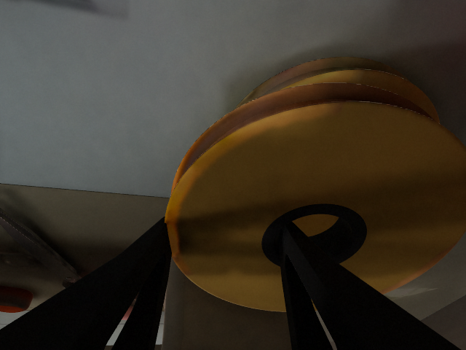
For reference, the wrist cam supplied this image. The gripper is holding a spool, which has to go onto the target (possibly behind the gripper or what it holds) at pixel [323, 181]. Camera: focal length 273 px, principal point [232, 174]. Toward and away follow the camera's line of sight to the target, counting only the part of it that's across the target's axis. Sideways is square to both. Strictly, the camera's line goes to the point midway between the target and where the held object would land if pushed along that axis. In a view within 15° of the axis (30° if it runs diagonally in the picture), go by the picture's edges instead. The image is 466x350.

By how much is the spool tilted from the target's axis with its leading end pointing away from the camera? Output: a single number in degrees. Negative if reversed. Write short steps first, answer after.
Leading end at [305, 213]
10 mm back along its center line: [310, 230]
If it were straight, that would be at [311, 232]
The difference has a component of 1.5 px towards the camera
At about 1.31 px/mm, that's 1.5 / 1.31 = 1.1 mm
Its back end leans asin(1.1 / 10) = 6° that way, so its leading end points away from the camera
Answer: 6

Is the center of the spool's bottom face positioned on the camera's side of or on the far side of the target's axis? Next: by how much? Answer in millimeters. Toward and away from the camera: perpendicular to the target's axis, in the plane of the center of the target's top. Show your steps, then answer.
Leading end at [305, 213], target at [323, 181]
Gap along the axis ≈ 27.4 mm
Pushed straight on, it lands at [291, 173]
Its miss has a component of 18.8 px towards the camera
Scale that way ≈ 1.26 px/mm
Offset = 18.8 / 1.26 = 14.9 mm
Answer: camera's side, 14.9 mm

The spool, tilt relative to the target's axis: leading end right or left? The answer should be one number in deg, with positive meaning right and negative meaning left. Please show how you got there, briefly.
Leading end at [305, 213]
10 mm back along its center line: [310, 230]
If it were straight, that would be at [311, 232]
The difference has a component of 0.4 px left
At about 2.37 px/mm, that's 0.4 / 2.37 = 0.2 mm
Its back end leans asin(0.2 / 10) = 1° that way, so its leading end points right
Answer: 1

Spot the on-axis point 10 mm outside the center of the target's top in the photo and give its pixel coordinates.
[329, 194]

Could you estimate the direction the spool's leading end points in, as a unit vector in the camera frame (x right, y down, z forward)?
[-0.01, -0.61, 0.79]

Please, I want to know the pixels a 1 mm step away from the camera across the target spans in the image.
1.2

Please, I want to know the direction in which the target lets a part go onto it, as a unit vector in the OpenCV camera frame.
[-0.07, -0.68, 0.73]

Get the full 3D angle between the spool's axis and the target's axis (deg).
7°
